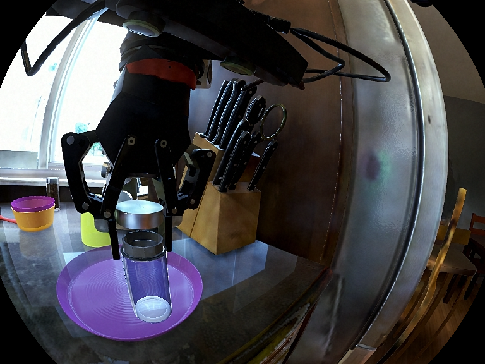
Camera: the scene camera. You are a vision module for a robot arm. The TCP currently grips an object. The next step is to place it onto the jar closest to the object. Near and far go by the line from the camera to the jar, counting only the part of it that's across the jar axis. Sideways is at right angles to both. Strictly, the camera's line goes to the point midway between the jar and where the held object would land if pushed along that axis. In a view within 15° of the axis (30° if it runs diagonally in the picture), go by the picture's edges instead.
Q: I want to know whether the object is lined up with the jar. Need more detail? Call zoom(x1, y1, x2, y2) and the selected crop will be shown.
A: zoom(80, 170, 180, 270)
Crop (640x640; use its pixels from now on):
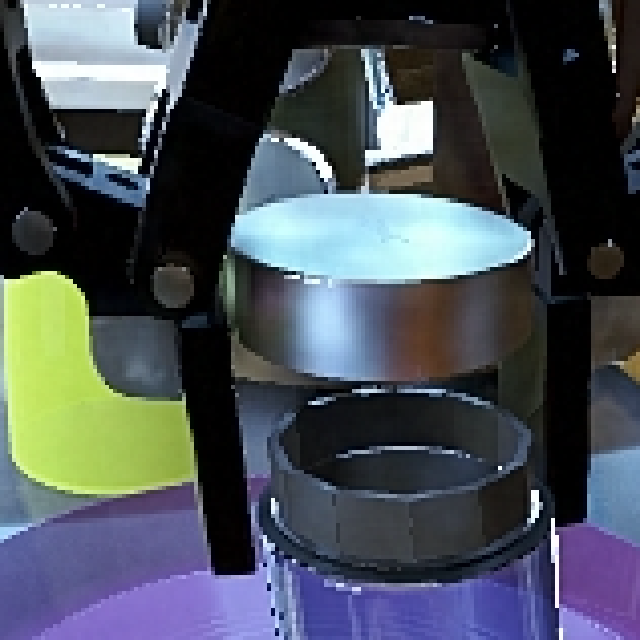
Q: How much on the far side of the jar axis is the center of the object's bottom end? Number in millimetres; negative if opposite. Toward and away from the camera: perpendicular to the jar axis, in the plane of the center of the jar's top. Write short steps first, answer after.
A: Lower end at (380, 319), jar at (400, 437)
Gap along the axis ≈ 15.0 mm
Pushed straight on, it lands at (385, 421)
Its miss has a component of 17.0 px farther from the camera
Scale that way ≈ 2.91 px/mm
Offset = 17.0 / 2.91 = 5.8 mm
=> 5.8
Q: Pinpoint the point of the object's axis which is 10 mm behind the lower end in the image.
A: (379, 249)
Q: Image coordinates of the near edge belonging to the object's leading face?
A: (382, 382)
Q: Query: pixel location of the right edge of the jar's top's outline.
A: (530, 434)
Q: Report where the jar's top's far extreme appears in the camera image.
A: (396, 387)
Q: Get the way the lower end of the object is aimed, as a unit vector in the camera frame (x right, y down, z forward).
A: [-0.12, 0.99, 0.10]
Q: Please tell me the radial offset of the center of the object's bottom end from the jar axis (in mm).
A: 6.2
